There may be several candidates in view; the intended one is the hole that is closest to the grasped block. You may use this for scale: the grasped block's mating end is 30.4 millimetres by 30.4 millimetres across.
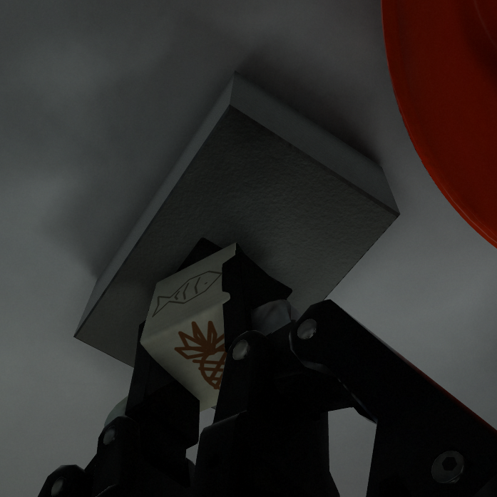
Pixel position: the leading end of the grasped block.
(221, 297)

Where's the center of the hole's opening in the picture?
(219, 301)

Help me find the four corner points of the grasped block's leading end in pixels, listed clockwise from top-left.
(155, 282), (236, 240), (286, 312), (207, 348)

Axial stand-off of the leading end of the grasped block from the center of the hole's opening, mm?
1.1 mm

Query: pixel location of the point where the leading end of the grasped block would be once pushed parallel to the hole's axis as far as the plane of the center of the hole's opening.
(221, 295)

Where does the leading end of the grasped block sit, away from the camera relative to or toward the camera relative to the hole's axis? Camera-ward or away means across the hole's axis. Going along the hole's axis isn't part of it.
toward

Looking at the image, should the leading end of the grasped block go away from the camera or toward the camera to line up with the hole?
away

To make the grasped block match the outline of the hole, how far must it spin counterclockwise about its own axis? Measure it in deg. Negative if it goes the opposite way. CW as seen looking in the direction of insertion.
25

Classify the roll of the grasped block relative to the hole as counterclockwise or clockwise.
clockwise

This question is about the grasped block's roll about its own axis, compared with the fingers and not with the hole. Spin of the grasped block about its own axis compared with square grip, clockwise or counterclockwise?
clockwise

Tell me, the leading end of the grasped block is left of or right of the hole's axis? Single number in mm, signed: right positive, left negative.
0.5
